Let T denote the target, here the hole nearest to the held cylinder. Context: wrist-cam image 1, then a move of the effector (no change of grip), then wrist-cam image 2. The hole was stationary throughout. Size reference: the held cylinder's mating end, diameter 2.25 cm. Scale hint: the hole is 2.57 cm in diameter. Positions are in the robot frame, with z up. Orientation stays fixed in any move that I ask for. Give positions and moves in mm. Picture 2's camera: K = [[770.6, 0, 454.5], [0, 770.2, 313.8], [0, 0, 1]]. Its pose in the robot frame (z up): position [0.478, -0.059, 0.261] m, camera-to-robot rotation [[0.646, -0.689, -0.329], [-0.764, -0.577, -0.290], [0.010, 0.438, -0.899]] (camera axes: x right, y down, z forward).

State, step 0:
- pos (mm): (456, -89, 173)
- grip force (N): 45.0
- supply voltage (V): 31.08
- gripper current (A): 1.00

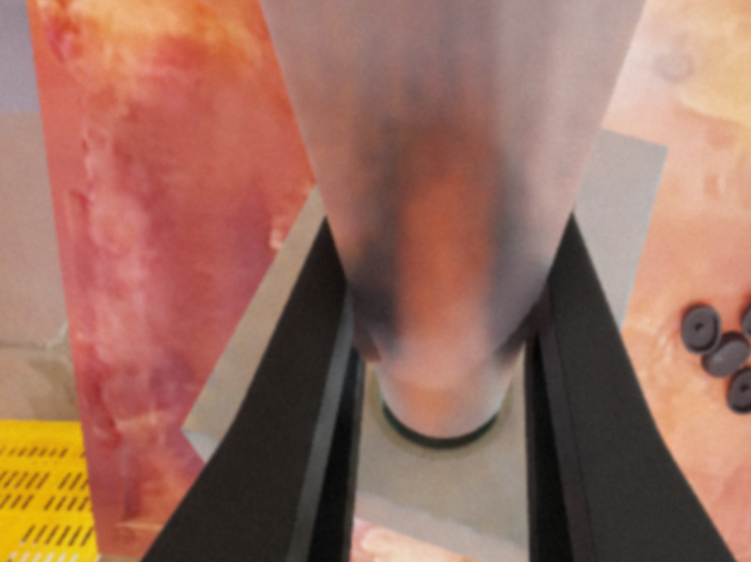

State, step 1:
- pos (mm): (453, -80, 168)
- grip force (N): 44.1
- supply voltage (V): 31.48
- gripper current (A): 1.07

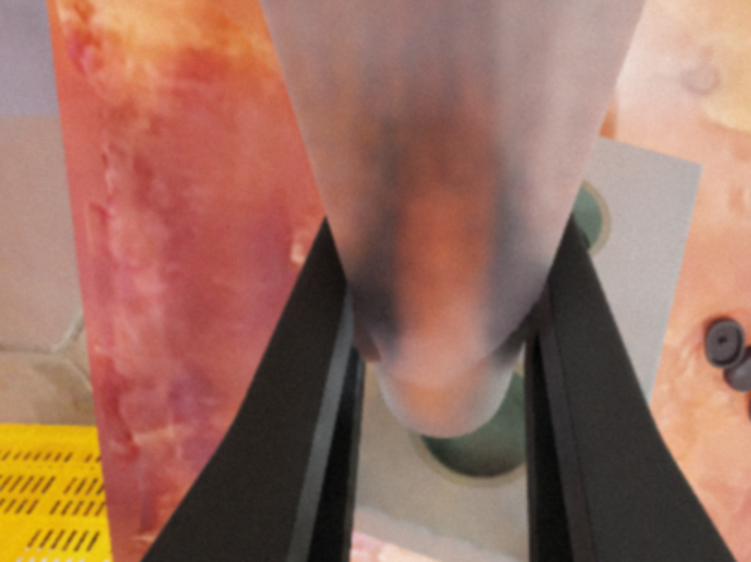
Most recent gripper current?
1.07 A
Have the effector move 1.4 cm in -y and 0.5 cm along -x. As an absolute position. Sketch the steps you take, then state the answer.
Now at (453, -80, 168)
Move by (-5, -14, 0)
x: 453 - 5 = 448
y: -80 - 14 = -94
z: 168 + 0 = 168
=> (448, -94, 168)
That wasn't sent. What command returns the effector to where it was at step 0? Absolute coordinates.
(456, -89, 173)
